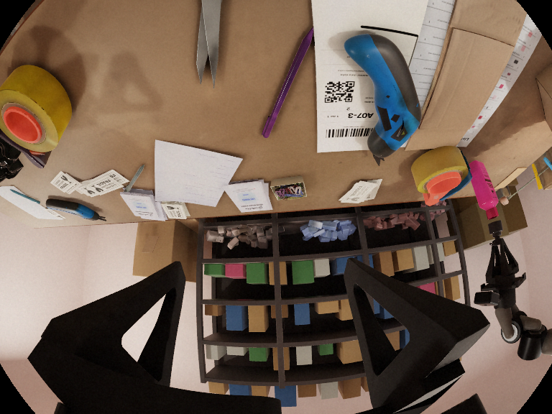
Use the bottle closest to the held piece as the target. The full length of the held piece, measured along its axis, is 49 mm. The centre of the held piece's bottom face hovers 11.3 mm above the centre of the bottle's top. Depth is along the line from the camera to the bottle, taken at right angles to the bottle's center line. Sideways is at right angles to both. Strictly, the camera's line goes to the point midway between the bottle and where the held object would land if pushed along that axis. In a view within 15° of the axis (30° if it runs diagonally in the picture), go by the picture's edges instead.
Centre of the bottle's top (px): (493, 217)
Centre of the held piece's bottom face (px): (494, 222)
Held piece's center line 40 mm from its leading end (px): (497, 240)
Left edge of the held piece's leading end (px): (487, 224)
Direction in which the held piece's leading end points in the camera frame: [0.01, -0.94, 0.34]
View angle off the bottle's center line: 82 deg
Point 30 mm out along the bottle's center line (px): (496, 230)
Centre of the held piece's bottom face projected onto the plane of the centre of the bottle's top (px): (493, 217)
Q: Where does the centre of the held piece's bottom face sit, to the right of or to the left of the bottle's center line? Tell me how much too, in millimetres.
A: Unclear from this view: probably between 3.0 mm left and 8.0 mm right. A closer look or another angle would help.
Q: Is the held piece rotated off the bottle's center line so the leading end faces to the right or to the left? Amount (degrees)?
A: Right, 4 deg
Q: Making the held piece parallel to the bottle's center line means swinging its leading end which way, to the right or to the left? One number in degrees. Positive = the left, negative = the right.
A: 4
